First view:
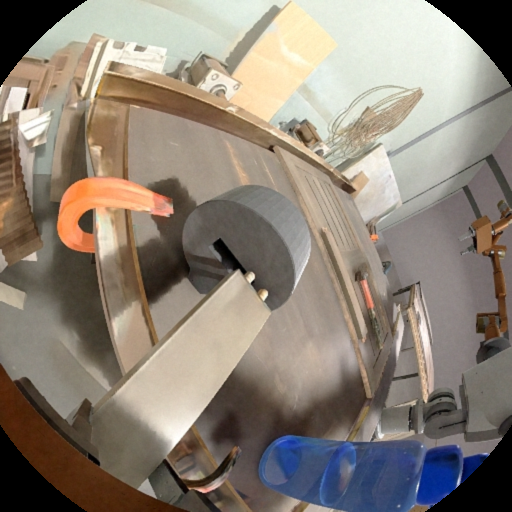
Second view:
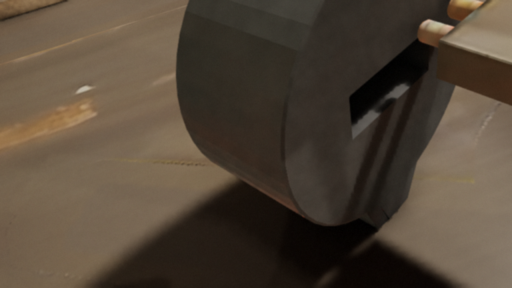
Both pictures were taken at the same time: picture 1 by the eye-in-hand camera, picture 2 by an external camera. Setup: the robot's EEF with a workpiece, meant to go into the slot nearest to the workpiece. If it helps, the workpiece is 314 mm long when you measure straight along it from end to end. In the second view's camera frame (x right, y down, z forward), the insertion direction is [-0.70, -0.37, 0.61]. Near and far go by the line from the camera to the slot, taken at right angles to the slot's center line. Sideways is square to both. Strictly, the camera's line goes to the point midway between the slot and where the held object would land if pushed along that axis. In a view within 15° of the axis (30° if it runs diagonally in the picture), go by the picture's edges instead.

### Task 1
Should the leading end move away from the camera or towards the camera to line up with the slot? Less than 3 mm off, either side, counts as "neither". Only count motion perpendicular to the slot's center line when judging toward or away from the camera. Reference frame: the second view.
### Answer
towards
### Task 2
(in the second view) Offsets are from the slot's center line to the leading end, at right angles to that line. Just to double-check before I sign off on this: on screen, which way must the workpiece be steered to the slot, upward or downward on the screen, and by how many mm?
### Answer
Downward, 27 mm
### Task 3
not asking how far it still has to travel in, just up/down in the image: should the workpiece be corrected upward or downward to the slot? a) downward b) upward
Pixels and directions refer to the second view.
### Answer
a
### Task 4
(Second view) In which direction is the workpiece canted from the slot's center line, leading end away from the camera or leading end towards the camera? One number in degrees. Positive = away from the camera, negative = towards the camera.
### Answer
1
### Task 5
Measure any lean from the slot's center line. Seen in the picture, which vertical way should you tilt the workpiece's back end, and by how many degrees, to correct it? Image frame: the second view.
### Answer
Up, 2°
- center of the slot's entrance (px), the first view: (231, 264)
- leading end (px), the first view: (257, 283)
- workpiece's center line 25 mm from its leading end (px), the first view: (243, 301)
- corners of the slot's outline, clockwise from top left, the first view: (208, 246), (220, 237), (255, 282), (241, 288)
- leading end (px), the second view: (437, 18)
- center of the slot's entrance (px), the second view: (392, 82)
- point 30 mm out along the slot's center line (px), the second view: (467, 108)
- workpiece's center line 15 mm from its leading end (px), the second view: (474, 28)
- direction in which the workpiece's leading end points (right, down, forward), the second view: [-0.68, -0.40, 0.61]
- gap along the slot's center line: 2 mm
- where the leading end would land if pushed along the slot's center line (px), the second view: (431, 16)
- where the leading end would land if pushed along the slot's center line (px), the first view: (259, 281)
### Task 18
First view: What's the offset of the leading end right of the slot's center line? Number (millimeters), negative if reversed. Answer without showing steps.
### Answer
29
